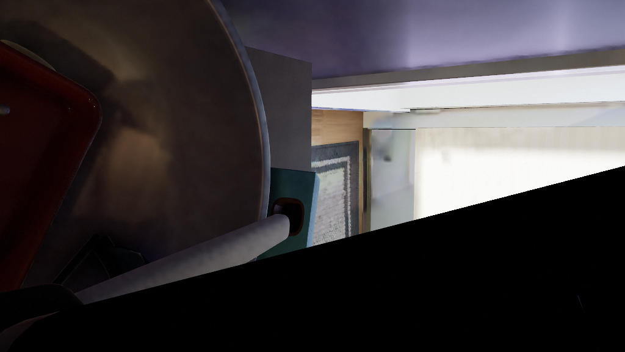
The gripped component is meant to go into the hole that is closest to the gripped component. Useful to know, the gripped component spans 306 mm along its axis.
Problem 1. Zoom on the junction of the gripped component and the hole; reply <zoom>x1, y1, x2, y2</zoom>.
<zoom>240, 170, 340, 270</zoom>
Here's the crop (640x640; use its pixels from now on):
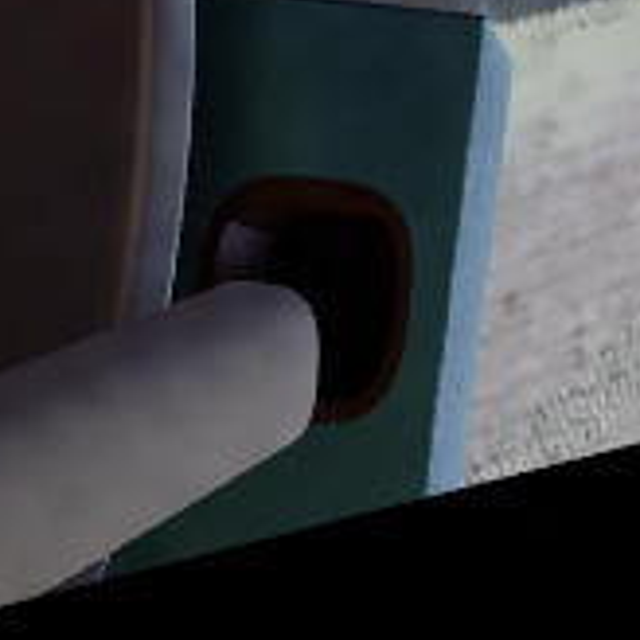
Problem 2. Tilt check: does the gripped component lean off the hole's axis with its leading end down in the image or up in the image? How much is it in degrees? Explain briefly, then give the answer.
Leading end at [263, 360]
20 mm back along its center line: [126, 423]
If it were straight, that would be at [203, 359]
The difference has a component of 64.6 px down in the image
At about 16.94 px/mm, that's 64.6 / 16.94 = 3.8 mm
Its tail end leans asin(3.8 / 20) = 11° that way, so its leading end points up in the image
So: 11 deg up
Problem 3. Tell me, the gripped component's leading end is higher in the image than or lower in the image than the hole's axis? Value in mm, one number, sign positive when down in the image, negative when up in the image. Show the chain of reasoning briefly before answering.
Leading end at [263, 360], hole at [302, 298]
Gap along the axis ≈ 30.5 mm
Pushed straight in, it lands at [330, 361]
Its miss has a component of 63.3 px down in the image
Scale that way ≈ 12.42 px/mm
Offset = 63.3 / 12.42 = 5.1 mm
So: 5.1
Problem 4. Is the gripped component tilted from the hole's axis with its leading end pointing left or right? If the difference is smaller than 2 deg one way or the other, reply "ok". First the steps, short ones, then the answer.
Leading end at [263, 360]
20 mm back along its center line: [126, 423]
If it were straight, that would be at [203, 359]
The difference has a component of 80.0 px left
At about 16.48 px/mm, that's 80.0 / 16.48 = 4.9 mm
Its tail end leans asin(4.9 / 20) = 14° that way, so its leading end points right
So: right
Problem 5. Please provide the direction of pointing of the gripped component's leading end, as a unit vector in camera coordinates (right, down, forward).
[0.33, -0.06, 0.94]
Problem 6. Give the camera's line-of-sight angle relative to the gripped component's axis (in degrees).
27
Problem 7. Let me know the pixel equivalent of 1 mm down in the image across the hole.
12.4
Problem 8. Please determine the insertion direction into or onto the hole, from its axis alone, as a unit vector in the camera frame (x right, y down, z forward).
[0.09, 0.14, 0.99]
